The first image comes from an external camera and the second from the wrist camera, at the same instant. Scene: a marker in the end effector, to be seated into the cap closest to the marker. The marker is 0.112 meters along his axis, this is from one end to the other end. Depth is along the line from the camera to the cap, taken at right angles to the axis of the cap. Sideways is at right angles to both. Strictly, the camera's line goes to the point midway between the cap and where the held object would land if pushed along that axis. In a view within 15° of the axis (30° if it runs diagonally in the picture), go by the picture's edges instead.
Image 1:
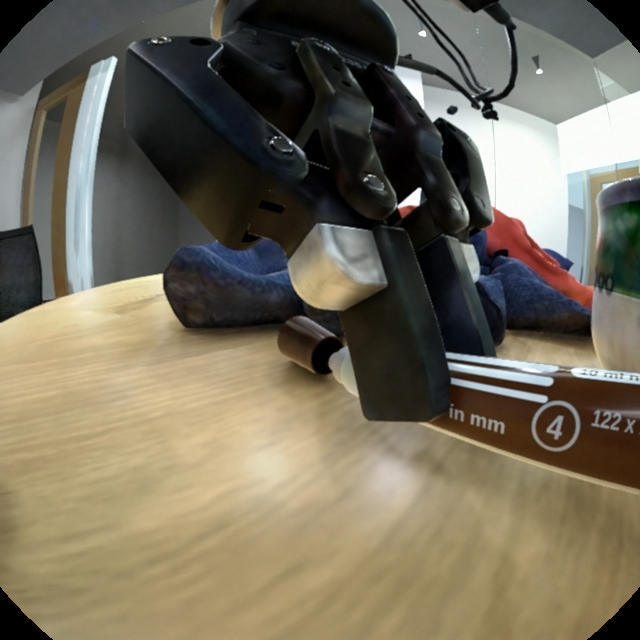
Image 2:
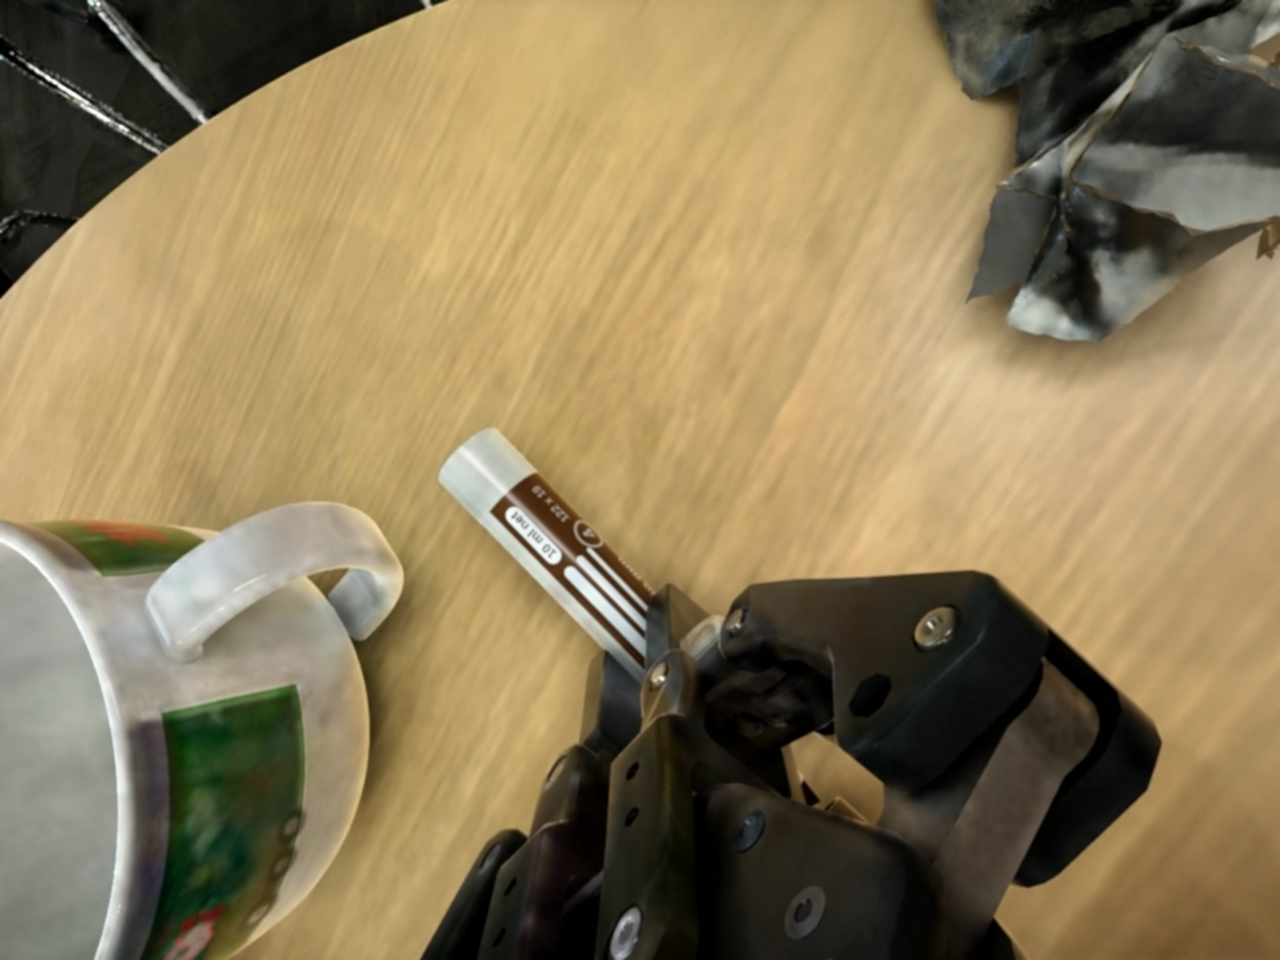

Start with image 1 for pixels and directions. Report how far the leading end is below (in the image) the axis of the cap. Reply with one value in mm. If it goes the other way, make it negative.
1.6
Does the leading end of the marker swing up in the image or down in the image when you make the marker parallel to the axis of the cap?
Up
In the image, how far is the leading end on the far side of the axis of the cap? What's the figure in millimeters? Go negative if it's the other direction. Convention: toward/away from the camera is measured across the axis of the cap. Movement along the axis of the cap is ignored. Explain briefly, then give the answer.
Image 1: leading end at [326, 360], cap at [328, 356]
Image 2: leading end at [815, 808], cap at [815, 821]
Let g be the gap along the axis, d the offset away from image 1's camera, and s the offset downward in image 1
s ≈ 1.6 mm
In image 1 it looks 0.2 mm out along the axis: 0.67 g + 0.75 d - 0.01 s = 0.2
In image 2 it looks 1.8 mm out along the axis: 1.0 g + 0.05 d + 0.04 s = 1.8
Solving: g = 1.8 mm, d = -1.3 mm
=> -1.3
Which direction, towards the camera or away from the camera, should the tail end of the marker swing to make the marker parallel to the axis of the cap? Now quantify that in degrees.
11° away
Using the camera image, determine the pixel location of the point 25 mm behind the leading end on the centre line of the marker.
[371, 373]
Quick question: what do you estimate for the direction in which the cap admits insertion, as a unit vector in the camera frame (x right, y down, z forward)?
[-0.55, -0.24, 0.80]
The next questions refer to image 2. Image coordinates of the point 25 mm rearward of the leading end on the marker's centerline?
[734, 724]
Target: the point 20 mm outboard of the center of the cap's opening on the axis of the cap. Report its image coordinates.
[749, 752]
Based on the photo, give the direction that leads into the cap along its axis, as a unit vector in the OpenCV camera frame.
[0.68, 0.65, -0.34]
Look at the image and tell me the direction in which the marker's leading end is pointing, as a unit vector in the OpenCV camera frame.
[0.70, 0.70, -0.12]
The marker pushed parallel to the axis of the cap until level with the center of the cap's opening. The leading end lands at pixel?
[821, 814]
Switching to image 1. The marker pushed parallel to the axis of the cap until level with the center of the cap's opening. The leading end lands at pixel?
[323, 358]
